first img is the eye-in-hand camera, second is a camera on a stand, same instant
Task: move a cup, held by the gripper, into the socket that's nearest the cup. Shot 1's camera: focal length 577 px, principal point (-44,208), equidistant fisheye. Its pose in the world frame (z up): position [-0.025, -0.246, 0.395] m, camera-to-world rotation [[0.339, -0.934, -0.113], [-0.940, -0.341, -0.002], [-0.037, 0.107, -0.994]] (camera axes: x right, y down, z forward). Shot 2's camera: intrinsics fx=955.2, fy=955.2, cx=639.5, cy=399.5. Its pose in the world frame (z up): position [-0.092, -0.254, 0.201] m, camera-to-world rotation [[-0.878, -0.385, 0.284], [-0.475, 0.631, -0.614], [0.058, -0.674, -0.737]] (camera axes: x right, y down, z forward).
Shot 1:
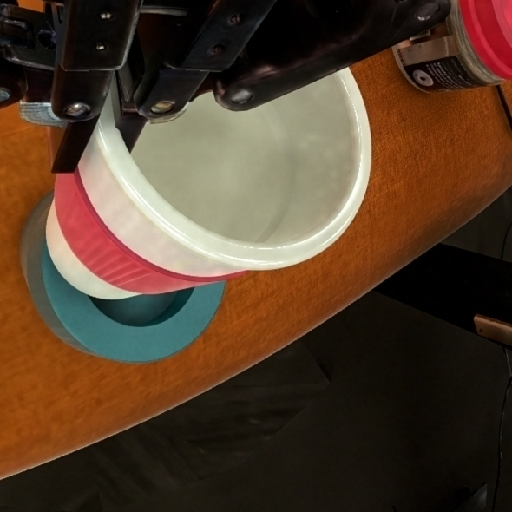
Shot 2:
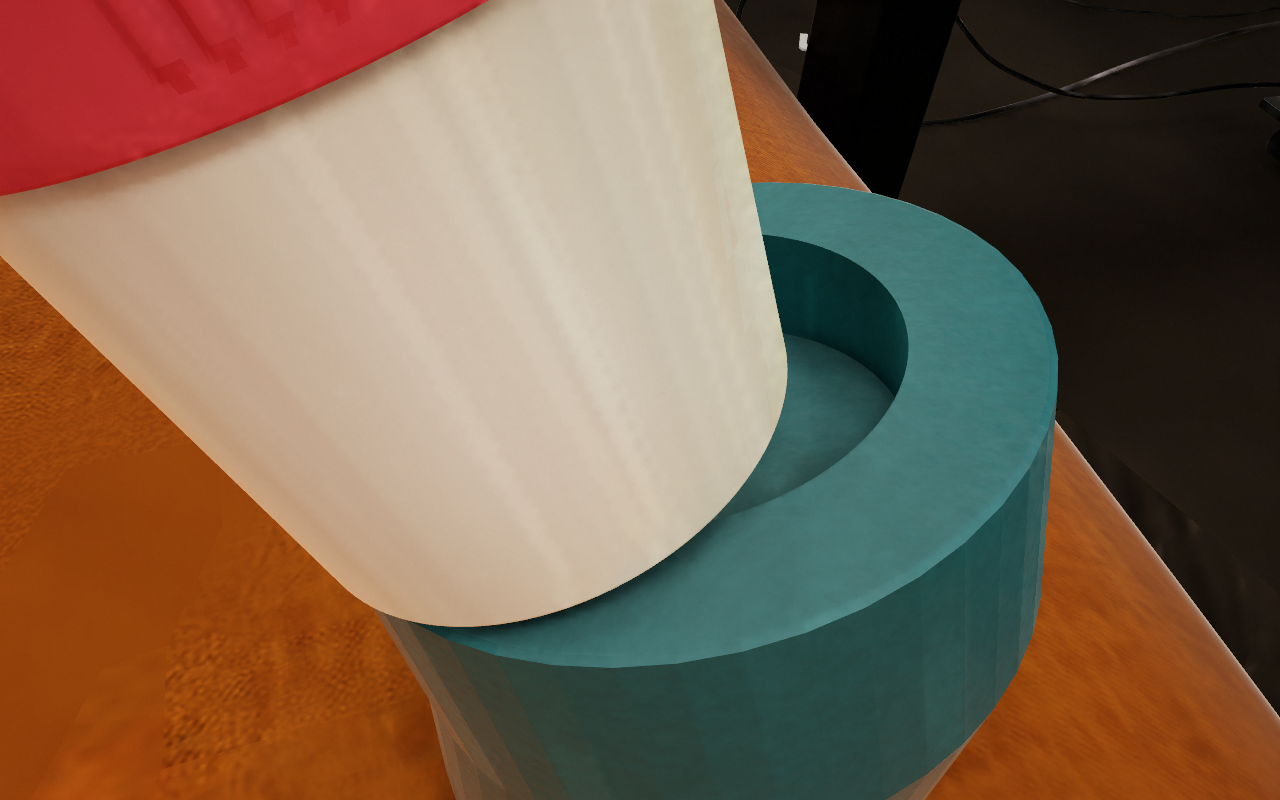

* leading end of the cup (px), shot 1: (109,234)
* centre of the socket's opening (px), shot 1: (141,260)
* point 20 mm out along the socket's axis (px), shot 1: (155,256)
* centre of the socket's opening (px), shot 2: (666,356)
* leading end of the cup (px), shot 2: (543,413)
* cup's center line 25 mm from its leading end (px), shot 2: (465,271)
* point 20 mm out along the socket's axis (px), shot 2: (639,244)
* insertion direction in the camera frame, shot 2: [0.21, 0.76, 0.62]
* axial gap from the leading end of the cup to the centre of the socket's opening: 6.6 mm
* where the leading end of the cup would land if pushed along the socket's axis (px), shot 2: (555,448)
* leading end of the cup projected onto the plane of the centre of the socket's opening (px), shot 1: (106,236)

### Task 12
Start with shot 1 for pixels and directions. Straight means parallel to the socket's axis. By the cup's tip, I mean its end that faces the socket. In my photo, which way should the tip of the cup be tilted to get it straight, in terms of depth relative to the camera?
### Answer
Toward the camera

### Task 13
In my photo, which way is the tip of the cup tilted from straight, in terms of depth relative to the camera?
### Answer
Away from the camera

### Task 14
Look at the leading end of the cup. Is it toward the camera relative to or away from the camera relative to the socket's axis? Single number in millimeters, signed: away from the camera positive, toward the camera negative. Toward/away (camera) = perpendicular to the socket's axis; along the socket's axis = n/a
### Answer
-15.2

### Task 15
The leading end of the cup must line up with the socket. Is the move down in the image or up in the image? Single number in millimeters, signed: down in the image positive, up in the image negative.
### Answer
18.4

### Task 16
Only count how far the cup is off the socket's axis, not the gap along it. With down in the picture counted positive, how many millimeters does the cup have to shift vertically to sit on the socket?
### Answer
18.4 mm

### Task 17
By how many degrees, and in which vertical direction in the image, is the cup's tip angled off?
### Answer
6° down

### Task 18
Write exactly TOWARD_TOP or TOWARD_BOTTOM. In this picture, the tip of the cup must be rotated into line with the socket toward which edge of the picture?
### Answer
TOWARD_TOP

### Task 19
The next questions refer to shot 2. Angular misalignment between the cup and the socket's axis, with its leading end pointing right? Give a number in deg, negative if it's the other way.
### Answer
7

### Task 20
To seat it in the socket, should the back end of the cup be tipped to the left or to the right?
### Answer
right
